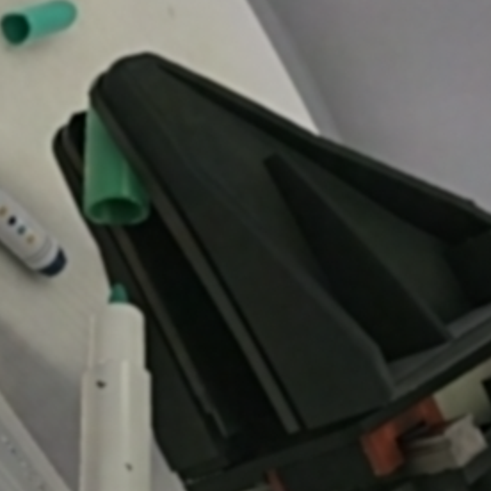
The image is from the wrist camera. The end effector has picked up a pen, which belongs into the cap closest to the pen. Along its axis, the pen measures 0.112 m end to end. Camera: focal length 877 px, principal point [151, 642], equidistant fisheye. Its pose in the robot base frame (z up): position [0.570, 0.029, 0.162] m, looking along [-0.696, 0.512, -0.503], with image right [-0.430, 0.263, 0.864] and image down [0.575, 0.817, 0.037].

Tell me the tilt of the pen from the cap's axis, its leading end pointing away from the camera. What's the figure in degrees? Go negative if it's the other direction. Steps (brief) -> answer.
Leading end at [117, 285]
30 mm back along its center line: [115, 435]
If it were straight, that would be at [116, 439]
The difference has a component of 3.6 px towards the camera
At about 1.46 px/mm, that's 3.6 / 1.46 = 2.5 mm
Its rear end leans asin(2.5 / 30) = 5° that way, so its leading end points away from the camera
=> 5
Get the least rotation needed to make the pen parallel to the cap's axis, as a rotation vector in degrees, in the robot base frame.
[-2, 1, 4]
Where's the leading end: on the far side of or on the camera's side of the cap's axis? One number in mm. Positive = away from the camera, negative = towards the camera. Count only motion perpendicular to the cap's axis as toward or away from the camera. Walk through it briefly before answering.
Leading end at [117, 285], cap at [116, 210]
Gap along the axis ≈ 14.3 mm
Pushed straight in, it lands at [118, 219]
Its miss has a component of 8.2 px away from the camera
Scale that way ≈ 2.52 px/mm
Offset = 8.2 / 2.52 = 3.3 mm
=> 3.3
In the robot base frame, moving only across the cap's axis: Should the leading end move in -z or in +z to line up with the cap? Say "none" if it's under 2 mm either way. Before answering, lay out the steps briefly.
Move right ≈ -0.4 mm, along [-0.46, 0.28, 0.84]
Move away from the camera ≈ -3.3 mm, along [-0.66, 0.52, -0.54]
z: -0.4 × 0.84 + -3.3 × -0.54 = 1.4 mm
=> none
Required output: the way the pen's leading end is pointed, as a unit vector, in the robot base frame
[-0.65, -0.76, -0.09]
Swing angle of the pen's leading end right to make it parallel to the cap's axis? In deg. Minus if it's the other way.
0
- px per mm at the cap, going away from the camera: 2.6
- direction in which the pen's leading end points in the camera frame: [0.00, -0.99, 0.11]
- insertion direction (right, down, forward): [0.00, -1.00, 0.03]
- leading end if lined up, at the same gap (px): [115, 277]
